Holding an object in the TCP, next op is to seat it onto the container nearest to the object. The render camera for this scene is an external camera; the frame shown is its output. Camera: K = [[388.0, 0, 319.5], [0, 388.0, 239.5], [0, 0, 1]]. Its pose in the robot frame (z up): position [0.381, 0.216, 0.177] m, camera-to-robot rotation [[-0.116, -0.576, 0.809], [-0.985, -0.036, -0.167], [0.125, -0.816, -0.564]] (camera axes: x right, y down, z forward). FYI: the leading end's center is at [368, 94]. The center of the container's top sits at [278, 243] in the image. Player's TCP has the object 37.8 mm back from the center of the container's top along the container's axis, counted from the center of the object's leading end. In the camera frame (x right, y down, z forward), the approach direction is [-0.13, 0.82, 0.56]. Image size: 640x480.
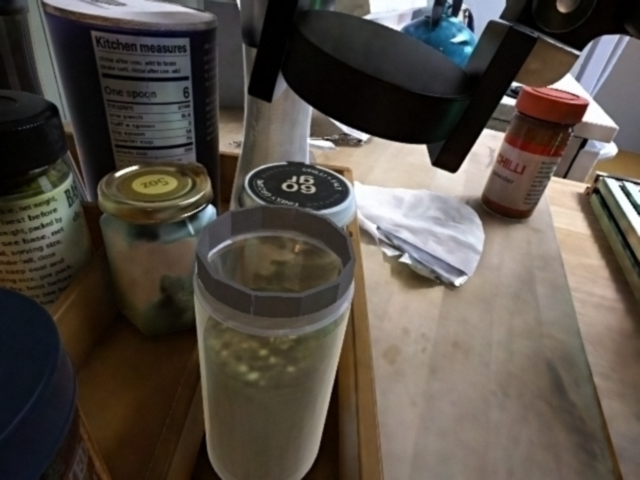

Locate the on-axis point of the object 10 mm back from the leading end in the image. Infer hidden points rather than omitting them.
[383, 58]
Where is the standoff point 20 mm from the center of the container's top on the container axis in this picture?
[283, 179]
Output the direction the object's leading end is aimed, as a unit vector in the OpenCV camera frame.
[-0.29, 0.69, 0.66]
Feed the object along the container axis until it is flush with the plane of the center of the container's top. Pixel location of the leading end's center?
[346, 210]
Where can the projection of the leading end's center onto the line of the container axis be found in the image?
[289, 108]
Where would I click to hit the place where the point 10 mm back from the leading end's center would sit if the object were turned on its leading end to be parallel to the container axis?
[376, 55]
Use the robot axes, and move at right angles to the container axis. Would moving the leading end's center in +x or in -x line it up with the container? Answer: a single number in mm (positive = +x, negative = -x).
-20.6
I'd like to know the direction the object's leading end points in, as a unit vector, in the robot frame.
[0.17, 0.15, -0.97]
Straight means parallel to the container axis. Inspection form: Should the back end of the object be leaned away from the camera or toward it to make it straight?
The back end should be leaned 8.2° away from the camera.
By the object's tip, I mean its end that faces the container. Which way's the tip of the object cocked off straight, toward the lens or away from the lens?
Away
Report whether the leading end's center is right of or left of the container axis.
Right
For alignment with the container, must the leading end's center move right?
No
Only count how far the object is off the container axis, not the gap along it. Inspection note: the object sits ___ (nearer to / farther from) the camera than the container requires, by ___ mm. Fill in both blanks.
Farther from, 24.5 mm
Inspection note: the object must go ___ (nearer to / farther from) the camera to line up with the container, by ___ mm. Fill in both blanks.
Nearer to, 24.5 mm
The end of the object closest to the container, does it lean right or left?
It leans left.
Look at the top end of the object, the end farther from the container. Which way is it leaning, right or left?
Right
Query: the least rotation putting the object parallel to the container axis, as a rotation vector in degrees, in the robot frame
[-9, 10, 0]
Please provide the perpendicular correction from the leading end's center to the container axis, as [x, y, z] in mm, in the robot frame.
[-20.6, 23.4, 0.0]
